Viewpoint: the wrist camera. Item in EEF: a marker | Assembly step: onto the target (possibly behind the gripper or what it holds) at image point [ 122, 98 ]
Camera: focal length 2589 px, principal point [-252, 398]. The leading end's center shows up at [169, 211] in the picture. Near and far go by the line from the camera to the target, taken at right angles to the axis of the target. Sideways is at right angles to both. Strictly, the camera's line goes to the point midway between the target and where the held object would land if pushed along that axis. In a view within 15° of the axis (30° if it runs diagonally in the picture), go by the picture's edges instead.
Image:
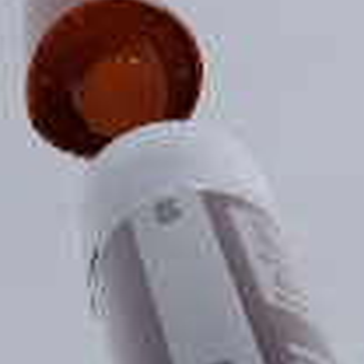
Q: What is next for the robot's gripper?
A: It's lined up and straight, so push it straight on.
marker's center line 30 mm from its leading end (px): [215, 345]
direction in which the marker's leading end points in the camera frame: [0.02, -0.43, 0.90]
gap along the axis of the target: 31.2 mm
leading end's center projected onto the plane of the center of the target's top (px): [122, 98]
